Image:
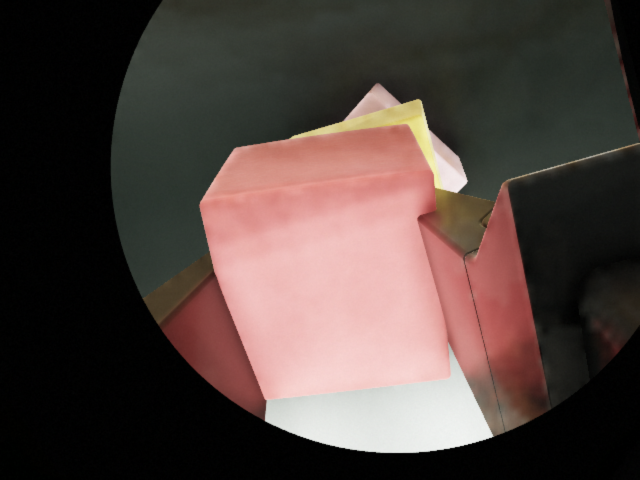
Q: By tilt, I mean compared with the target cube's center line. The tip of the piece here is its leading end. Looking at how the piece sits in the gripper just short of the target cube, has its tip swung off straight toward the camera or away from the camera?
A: Its tip has swung 2° toward the camera.

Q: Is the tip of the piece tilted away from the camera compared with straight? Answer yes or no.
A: no

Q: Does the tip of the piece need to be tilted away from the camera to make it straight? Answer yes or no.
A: yes

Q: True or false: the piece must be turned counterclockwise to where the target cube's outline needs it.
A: True

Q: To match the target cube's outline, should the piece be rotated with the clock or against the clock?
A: against

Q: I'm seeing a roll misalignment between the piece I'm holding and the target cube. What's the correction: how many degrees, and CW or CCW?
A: 9° CCW

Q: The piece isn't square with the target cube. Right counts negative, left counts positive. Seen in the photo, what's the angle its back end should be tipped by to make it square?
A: 8°

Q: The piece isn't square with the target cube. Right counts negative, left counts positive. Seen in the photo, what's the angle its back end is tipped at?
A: -8°

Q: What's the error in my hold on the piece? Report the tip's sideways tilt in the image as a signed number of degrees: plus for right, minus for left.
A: -8°

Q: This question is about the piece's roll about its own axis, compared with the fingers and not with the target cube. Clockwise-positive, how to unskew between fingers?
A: -9°

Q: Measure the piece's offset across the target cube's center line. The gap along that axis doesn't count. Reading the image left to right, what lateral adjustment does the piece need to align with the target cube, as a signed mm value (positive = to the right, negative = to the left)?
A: +5.6 mm
